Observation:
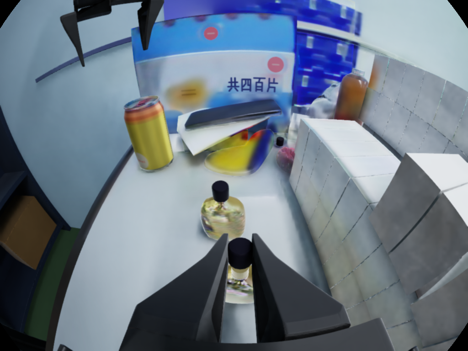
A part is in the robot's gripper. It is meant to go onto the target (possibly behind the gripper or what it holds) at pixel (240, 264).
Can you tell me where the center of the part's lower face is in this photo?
[240, 260]
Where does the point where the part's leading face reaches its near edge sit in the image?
[240, 269]
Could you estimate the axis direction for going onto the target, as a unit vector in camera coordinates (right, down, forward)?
[0.02, 0.77, 0.64]
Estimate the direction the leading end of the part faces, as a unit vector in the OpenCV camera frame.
[0.01, 0.89, 0.45]
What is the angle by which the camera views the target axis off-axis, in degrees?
23°
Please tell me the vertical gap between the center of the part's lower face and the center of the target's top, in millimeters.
3.2 mm
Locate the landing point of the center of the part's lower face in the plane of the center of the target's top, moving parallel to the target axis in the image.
[240, 262]
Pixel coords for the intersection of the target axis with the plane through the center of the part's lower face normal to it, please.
[240, 262]
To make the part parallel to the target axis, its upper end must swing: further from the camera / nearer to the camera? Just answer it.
Nearer
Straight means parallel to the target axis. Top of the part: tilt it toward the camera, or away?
Toward
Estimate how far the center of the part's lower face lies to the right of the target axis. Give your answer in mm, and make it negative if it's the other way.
0.0
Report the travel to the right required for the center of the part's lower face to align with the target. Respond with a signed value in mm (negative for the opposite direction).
0.0
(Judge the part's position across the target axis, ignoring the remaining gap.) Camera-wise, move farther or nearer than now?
Nearer
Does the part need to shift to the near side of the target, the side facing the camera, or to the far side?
near
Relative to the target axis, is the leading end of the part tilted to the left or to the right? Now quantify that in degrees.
0°
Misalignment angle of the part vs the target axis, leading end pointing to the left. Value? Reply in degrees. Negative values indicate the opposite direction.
0
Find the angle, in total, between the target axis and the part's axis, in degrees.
13°
